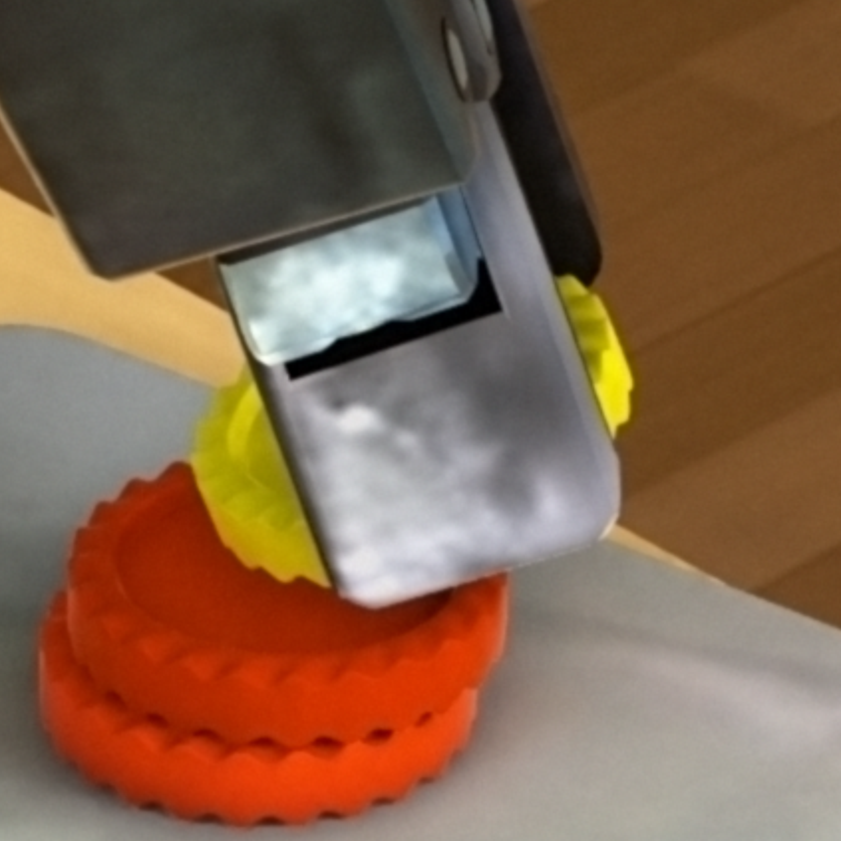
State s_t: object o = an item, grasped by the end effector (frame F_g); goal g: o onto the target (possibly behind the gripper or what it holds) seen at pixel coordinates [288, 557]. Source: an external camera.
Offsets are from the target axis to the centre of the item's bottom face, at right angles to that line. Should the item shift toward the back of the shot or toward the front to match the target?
Toward the front

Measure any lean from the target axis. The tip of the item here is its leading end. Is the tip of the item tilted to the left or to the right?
The tip is tilted to the right.

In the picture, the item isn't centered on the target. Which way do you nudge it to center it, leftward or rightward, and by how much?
Leftward, 10 mm

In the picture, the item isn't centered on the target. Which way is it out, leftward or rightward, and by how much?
Rightward, 10 mm

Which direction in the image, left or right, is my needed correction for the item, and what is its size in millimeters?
Left, 10 mm
